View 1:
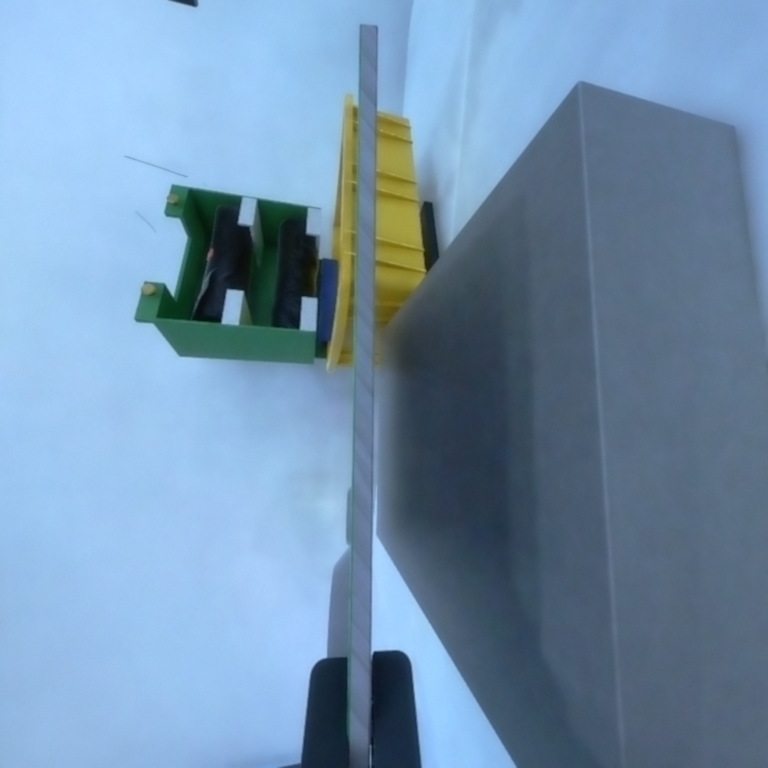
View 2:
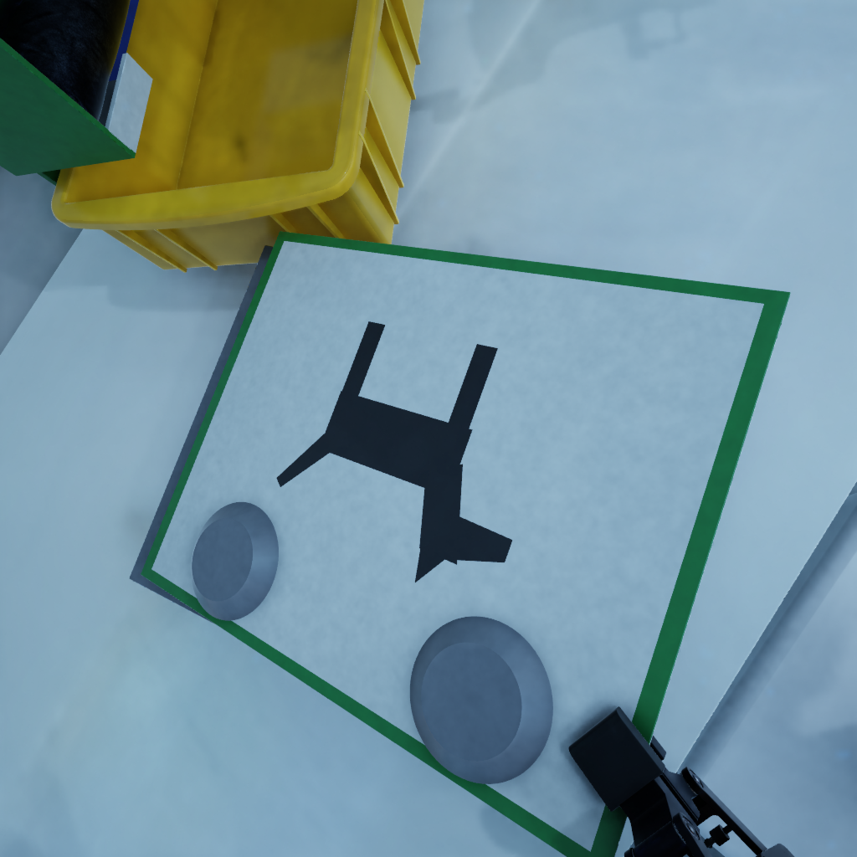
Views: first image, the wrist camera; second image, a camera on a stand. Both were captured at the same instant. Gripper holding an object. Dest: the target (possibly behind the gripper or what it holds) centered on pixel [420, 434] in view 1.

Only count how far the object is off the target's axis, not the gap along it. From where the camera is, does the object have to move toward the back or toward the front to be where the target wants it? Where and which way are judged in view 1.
back
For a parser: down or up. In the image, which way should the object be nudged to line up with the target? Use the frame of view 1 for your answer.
down
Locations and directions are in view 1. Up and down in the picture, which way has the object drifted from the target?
Up
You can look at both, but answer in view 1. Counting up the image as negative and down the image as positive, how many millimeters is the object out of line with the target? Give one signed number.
-3.8 mm
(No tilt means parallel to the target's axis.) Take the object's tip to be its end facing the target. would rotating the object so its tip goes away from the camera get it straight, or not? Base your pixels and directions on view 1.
yes
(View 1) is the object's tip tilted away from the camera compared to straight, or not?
no
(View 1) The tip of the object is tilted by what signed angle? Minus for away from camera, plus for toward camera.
+9°
